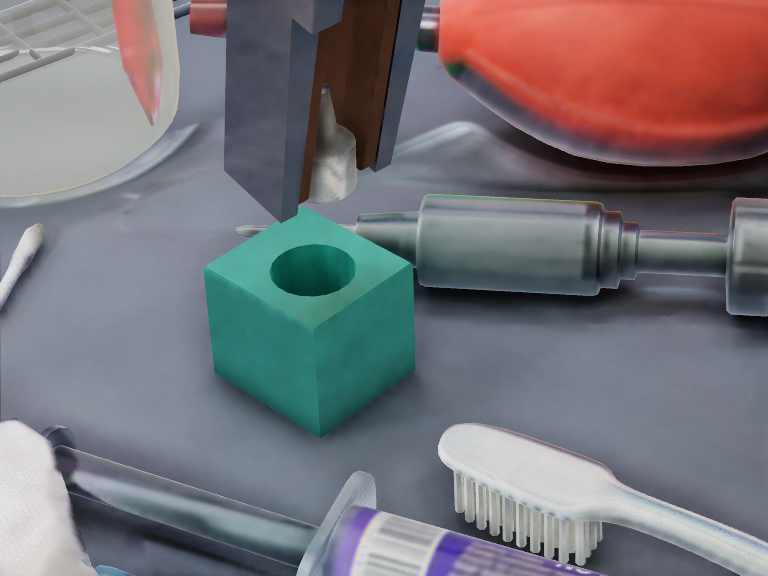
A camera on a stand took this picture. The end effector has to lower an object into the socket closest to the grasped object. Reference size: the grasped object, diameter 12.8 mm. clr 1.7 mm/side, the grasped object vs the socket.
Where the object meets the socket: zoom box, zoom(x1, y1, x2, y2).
zoom(200, 100, 490, 390)
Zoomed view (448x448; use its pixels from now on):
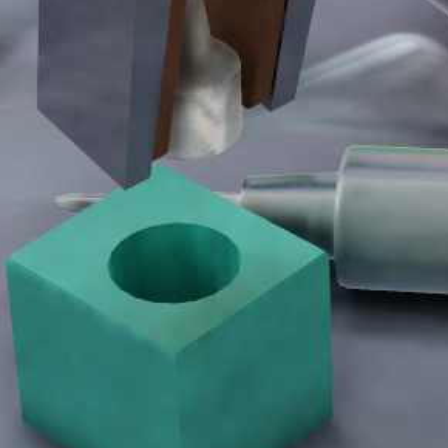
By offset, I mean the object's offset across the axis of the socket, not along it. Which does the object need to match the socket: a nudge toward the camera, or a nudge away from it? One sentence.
It needs a nudge away from the camera.
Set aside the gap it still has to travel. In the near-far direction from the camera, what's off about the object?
It's too near the camera.
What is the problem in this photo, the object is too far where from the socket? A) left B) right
B
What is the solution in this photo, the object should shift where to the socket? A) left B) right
A
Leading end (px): [186, 128]
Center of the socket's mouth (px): [174, 262]
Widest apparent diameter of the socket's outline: 132 px
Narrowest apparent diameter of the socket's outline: 79 px
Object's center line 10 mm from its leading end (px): [183, 55]
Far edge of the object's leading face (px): [184, 97]
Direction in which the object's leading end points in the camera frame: [0.01, 0.80, 0.61]
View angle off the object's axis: 56°
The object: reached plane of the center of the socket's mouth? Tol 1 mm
No
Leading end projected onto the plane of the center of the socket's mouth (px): [195, 280]
